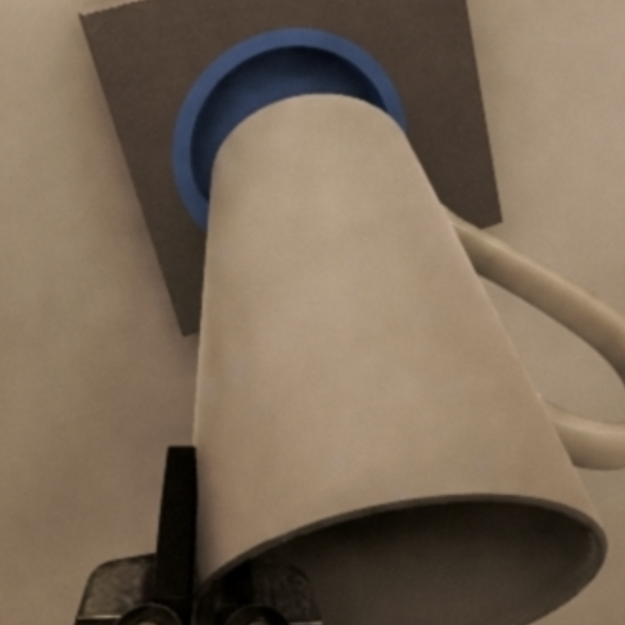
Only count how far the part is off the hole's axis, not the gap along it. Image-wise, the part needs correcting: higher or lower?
Higher
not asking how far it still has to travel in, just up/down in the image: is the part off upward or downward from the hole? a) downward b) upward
a
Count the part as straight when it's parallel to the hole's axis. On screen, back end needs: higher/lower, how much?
Higher, 24°
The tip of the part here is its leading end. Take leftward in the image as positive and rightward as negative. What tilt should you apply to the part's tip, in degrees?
7°
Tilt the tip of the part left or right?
Left
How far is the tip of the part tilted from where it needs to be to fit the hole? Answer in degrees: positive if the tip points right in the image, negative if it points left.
+7°
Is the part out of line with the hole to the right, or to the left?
right
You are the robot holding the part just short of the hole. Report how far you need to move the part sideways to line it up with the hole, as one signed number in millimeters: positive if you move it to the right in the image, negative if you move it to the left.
-2.6 mm
